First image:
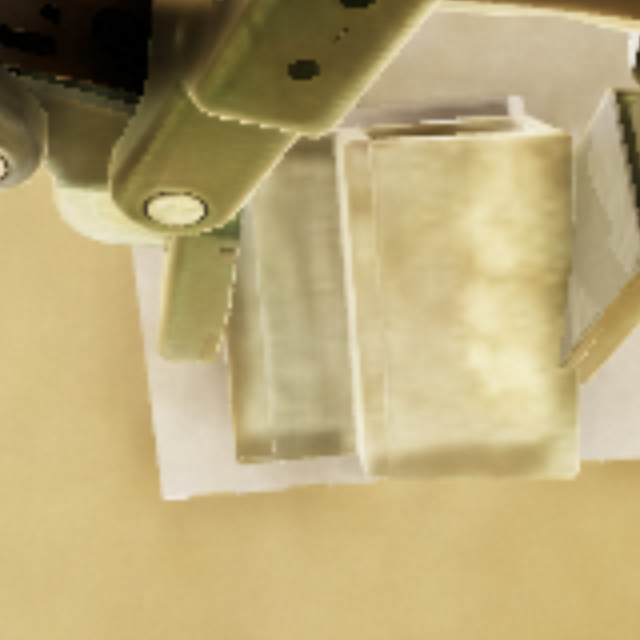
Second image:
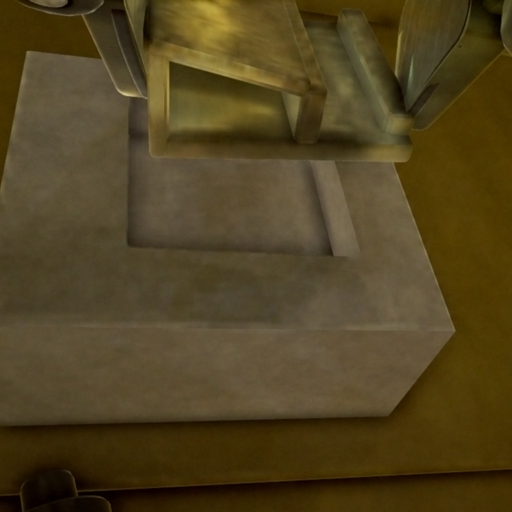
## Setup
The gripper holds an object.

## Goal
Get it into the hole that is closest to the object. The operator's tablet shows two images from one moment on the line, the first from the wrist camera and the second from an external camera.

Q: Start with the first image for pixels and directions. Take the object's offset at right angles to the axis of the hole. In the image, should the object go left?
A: No
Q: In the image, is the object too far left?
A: Yes
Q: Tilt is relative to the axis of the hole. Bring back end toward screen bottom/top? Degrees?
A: Toward screen top, 4°
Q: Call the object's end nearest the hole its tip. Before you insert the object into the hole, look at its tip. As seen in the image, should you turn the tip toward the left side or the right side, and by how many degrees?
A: The right side, 5 degrees
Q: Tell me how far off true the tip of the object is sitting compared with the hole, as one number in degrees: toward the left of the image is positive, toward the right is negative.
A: 5°
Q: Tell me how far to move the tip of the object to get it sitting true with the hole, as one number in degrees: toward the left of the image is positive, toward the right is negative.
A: -5°
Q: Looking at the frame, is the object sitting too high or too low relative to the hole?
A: Too low
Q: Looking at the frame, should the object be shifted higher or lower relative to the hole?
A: Higher
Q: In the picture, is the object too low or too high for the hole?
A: It's too low in the picture.
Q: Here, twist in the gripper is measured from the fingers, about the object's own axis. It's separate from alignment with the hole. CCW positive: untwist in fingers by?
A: -10°
